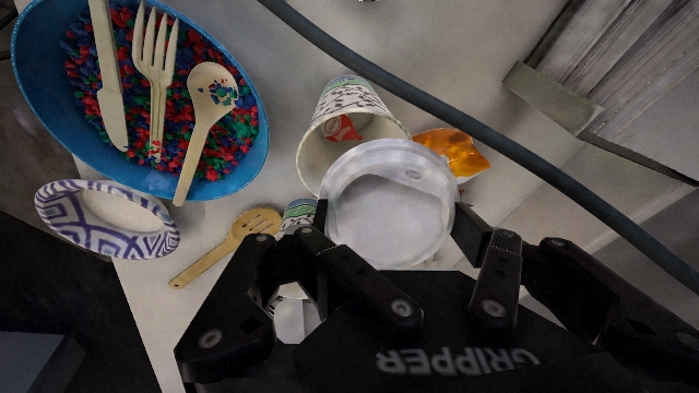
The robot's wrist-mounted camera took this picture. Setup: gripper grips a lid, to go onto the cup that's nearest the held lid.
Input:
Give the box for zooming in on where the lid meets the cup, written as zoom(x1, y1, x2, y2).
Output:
zoom(180, 40, 500, 360)
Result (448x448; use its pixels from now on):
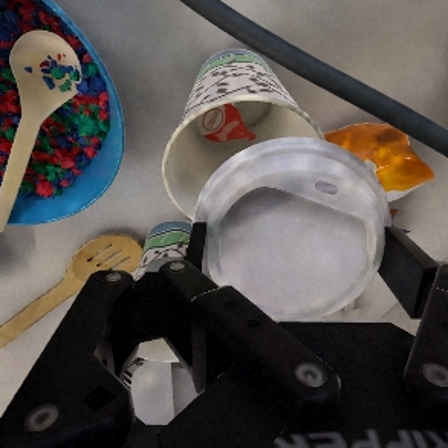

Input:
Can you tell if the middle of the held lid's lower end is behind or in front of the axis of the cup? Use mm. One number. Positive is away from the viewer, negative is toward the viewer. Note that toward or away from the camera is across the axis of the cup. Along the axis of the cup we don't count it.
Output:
9

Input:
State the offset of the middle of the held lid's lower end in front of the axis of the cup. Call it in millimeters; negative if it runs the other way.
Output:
-9

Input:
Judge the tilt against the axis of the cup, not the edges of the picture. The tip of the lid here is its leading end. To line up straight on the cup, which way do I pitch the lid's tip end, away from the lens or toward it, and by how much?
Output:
Toward the lens, 18°

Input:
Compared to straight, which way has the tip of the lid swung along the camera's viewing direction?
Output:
Away from the camera

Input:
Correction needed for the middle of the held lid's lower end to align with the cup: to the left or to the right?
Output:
Left

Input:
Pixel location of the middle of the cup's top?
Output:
(246, 175)

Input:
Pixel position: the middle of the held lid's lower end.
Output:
(289, 234)

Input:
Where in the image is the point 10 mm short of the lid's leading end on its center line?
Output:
(292, 245)

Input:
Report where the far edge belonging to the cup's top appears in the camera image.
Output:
(259, 233)

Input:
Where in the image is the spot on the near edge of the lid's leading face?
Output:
(275, 138)

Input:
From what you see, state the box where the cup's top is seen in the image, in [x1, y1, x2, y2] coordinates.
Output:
[162, 96, 328, 234]

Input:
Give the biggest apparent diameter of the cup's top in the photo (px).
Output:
167 px

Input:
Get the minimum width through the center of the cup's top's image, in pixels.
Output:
136 px

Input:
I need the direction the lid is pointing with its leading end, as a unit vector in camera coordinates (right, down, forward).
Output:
[0.03, -0.42, 0.91]

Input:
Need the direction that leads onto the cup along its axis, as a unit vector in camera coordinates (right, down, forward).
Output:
[-0.06, -0.68, 0.73]

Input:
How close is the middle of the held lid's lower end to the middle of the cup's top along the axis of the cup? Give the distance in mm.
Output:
40 mm

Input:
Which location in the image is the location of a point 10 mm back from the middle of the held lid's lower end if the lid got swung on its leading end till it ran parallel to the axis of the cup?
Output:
(293, 250)

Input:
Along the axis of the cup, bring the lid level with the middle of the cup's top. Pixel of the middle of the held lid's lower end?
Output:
(277, 182)
